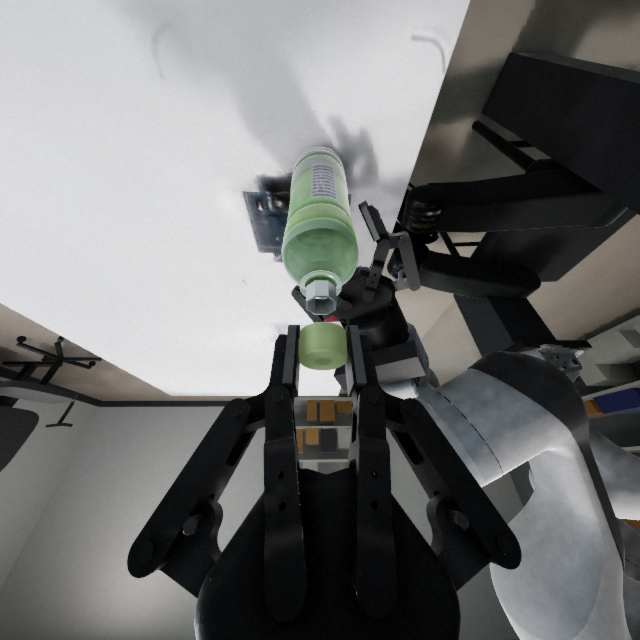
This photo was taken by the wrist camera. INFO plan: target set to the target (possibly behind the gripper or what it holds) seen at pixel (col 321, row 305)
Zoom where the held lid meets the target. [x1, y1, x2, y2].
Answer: [260, 240, 390, 370]
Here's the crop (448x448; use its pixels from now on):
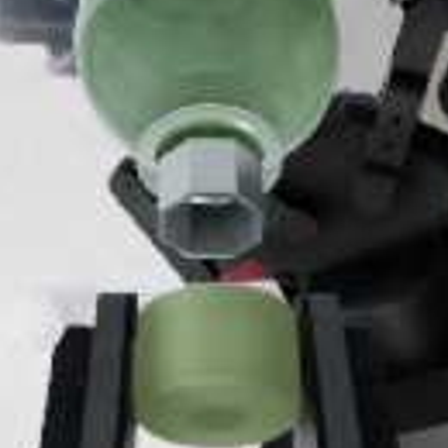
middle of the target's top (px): (210, 227)
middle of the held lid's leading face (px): (216, 327)
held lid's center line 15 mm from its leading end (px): (217, 403)
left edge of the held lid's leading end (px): (136, 328)
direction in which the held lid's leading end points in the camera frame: [0.00, -0.82, 0.57]
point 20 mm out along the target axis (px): (211, 307)
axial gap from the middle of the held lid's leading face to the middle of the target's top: 28.6 mm
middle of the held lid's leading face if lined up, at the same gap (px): (212, 345)
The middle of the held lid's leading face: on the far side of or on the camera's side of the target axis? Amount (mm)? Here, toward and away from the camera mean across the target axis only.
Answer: camera's side, 6.7 mm
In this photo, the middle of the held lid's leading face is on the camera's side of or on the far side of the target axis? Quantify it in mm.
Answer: camera's side, 6.7 mm
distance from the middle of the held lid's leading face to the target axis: 6.7 mm
